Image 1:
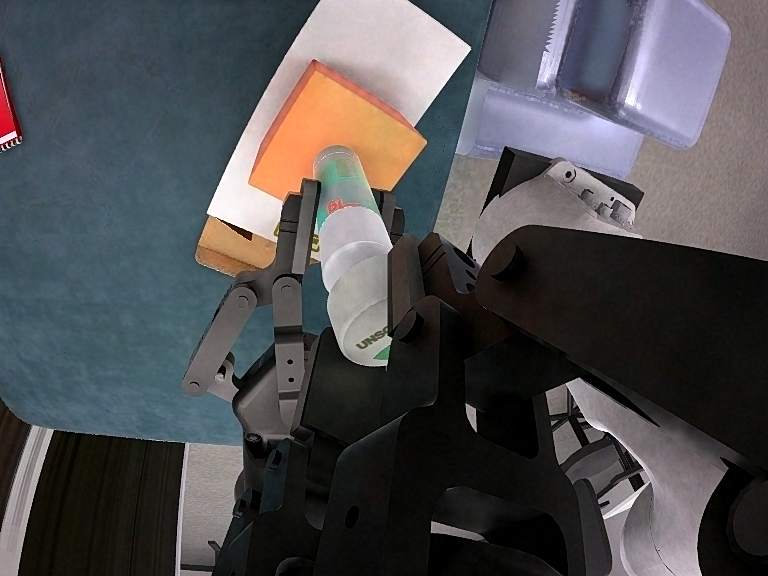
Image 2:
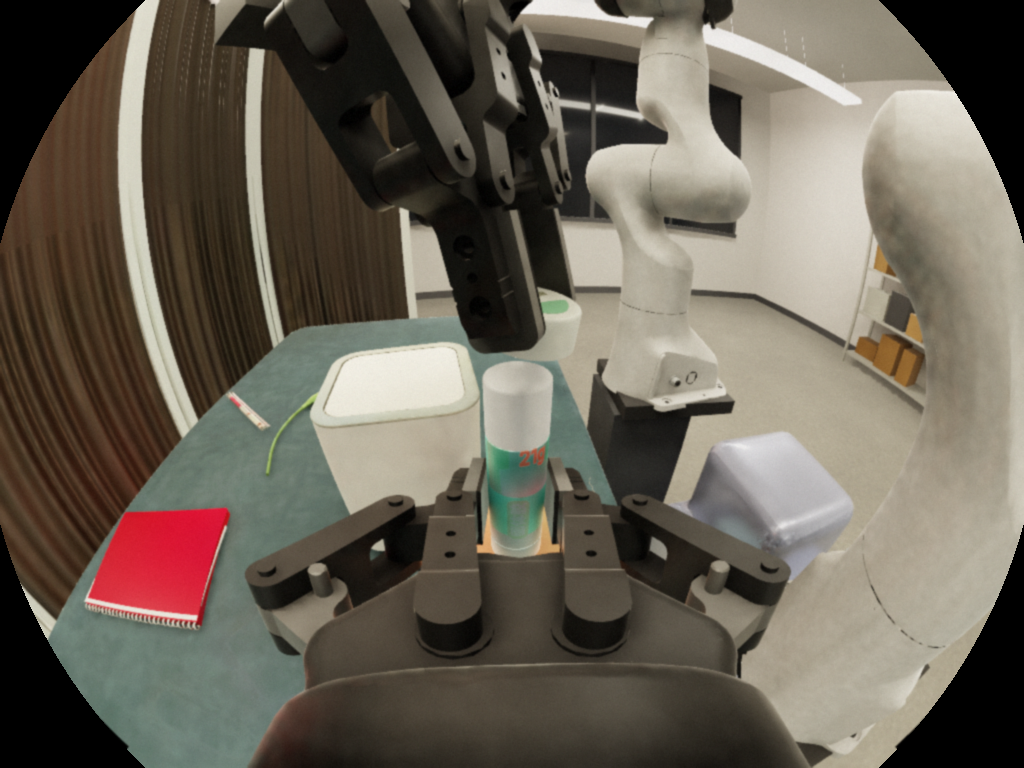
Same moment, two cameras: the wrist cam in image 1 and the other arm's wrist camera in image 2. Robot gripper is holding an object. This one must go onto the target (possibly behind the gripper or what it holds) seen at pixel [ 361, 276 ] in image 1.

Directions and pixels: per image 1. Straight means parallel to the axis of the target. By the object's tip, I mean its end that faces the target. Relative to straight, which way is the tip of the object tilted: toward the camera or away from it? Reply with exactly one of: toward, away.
toward

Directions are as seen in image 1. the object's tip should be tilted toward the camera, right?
no

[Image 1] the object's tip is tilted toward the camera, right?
yes

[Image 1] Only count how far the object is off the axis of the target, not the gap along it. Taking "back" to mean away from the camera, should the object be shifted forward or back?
back

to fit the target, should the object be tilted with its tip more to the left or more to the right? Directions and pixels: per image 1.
right

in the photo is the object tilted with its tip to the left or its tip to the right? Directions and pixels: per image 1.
left

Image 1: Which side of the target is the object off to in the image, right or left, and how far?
Right, 4 mm

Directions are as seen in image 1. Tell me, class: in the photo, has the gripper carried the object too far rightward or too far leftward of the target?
It has carried it too far rightward.

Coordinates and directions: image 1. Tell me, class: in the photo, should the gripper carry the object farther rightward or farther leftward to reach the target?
It should carry it farther leftward.
